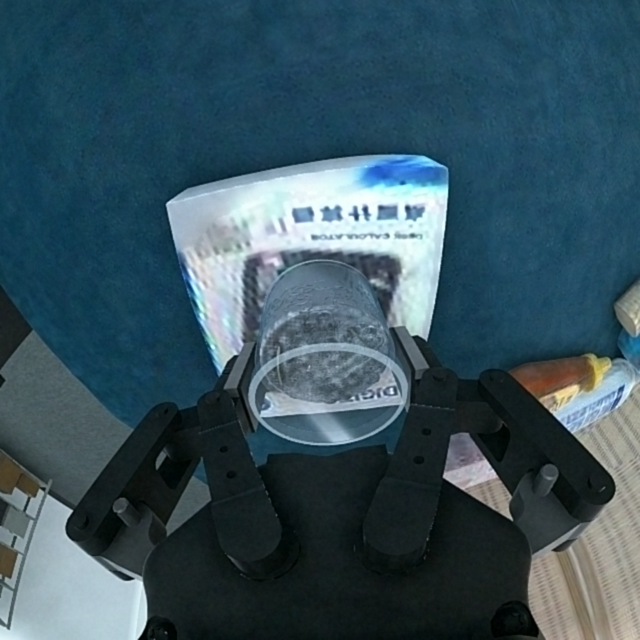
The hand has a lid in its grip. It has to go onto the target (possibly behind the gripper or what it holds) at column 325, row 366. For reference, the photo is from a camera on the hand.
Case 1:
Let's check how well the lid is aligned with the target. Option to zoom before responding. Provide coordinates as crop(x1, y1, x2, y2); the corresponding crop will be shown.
crop(240, 230, 470, 460)
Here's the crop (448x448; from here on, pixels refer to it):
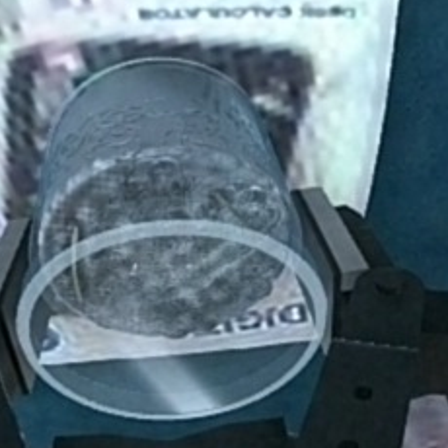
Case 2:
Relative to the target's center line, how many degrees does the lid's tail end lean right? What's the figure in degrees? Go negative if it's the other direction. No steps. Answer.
-1
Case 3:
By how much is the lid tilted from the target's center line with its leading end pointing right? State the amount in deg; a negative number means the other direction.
1
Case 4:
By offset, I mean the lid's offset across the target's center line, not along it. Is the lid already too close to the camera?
No
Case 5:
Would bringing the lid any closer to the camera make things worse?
No
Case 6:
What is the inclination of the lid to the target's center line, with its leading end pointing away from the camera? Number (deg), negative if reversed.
-1
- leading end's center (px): (171, 313)
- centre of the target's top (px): (167, 264)
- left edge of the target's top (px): (30, 276)
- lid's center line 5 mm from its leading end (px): (172, 332)
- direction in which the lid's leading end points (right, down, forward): [-0.03, -0.59, 0.80]
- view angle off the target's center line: 44°
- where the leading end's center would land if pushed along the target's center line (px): (167, 273)
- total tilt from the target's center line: 2°
